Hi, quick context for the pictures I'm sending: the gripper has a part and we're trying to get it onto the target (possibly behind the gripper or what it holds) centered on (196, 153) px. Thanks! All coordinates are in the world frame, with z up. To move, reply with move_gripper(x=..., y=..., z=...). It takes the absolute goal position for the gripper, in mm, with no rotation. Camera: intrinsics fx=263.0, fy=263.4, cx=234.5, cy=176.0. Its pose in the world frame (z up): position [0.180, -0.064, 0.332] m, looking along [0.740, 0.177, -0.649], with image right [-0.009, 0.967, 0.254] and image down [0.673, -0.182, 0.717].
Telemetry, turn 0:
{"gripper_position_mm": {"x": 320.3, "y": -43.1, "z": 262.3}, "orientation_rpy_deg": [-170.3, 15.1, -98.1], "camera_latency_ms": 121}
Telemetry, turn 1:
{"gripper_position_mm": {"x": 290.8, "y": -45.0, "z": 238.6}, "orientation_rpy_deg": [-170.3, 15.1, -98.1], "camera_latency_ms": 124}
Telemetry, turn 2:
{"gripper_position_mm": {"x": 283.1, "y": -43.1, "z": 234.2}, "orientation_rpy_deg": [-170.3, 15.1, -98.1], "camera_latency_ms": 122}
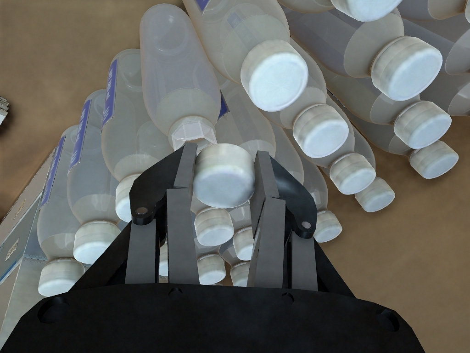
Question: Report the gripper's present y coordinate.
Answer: -43.1
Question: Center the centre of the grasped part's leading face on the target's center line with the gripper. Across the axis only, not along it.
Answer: move_gripper(x=286.3, y=-55.9, z=234.2)
